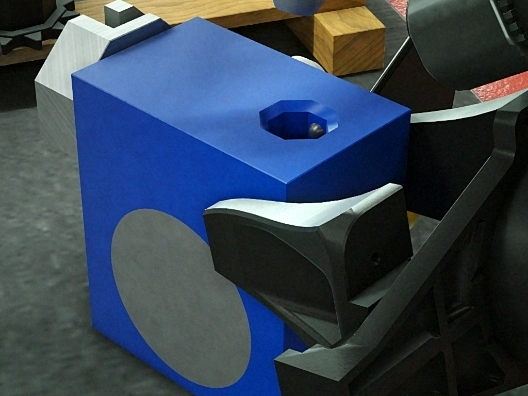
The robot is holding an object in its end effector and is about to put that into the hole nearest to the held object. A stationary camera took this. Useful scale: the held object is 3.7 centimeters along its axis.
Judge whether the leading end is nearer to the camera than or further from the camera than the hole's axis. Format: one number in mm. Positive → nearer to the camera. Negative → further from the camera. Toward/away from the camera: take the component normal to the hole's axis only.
-2.1
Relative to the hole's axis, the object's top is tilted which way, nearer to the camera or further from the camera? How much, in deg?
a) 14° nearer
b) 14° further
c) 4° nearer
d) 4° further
b
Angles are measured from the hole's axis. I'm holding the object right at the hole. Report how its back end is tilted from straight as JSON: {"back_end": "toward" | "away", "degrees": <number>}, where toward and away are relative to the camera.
{"back_end": "away", "degrees": 14}
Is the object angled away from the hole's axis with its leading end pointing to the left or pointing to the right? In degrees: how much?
10° left
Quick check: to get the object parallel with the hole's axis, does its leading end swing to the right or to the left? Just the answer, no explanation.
right
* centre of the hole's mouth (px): (298, 119)
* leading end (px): (294, 10)
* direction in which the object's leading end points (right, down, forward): [-0.19, 0.92, 0.34]
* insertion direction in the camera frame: [0.00, 0.83, 0.56]
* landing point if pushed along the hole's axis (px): (293, 115)
